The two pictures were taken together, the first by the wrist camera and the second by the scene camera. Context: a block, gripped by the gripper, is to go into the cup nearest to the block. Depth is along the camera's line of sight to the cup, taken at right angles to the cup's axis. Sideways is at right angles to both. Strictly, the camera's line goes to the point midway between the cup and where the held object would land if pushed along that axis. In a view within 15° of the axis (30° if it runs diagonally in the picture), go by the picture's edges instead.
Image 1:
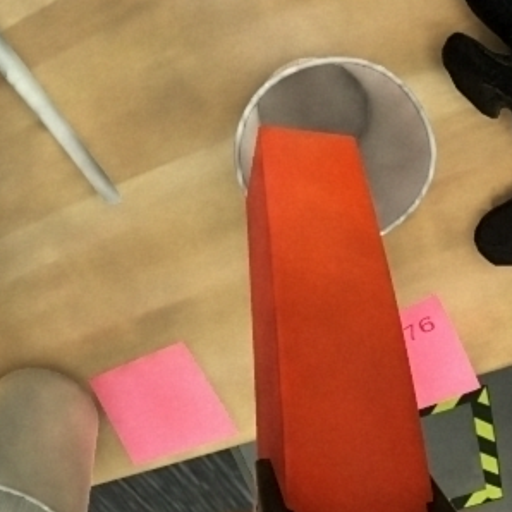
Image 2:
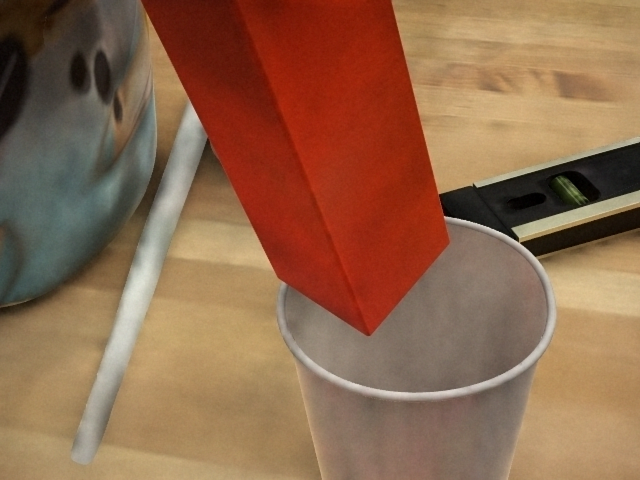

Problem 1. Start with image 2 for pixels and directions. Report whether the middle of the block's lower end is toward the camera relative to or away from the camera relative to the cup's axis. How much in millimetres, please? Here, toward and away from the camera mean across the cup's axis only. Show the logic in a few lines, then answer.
Image 2: leading end at [363, 260], cup at [415, 297]
Image 1: leading end at [298, 169], cup at [337, 157]
Let g be the gap along the axis, d the offset away from image 2's camera, and s the offset to the right in image 2
s ≈ -14.7 mm
In image 2 it looks 10.2 mm out along the axis: 0.75 g + 0.66 d + 0.02 s = 10.2
In image 1 it looks -2.0 mm out along the axis: 0.31 g - 0.95 d - 0.11 s = -2.0
Solving: g = 8.3 mm, d = 6.5 mm
Answer: 6.5 mm away

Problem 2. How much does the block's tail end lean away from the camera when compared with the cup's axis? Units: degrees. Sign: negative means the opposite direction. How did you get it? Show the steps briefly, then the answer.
If it were straight, the block would be seen about 51° from end-on
It's seen about 34° from end-on
Its tail end leans 51 - 34 = 17° toward the camera, so its leading end points away from the camera
Answer: -17

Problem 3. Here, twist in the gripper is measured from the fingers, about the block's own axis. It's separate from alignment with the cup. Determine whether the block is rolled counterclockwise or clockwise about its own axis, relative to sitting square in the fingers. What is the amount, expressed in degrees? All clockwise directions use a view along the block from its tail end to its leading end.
5° clockwise

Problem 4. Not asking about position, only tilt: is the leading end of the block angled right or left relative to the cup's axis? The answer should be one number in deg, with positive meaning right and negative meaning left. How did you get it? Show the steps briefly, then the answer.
Leading end at [363, 260]
50 mm back along its center line: [323, 153]
If it were straight, that would be at [358, 109]
The difference has a component of 33.6 px left
At about 3.97 px/mm, that's 33.6 / 3.97 = 8.5 mm
Its tail end leans asin(8.5 / 50) = 10° that way, so its leading end points right
Answer: 10
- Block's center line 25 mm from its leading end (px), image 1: [305, 212]
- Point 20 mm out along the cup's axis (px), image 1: [344, 172]
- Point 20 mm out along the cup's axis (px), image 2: [416, 241]
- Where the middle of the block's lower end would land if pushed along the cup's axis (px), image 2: [364, 282]
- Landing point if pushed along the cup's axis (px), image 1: [296, 163]
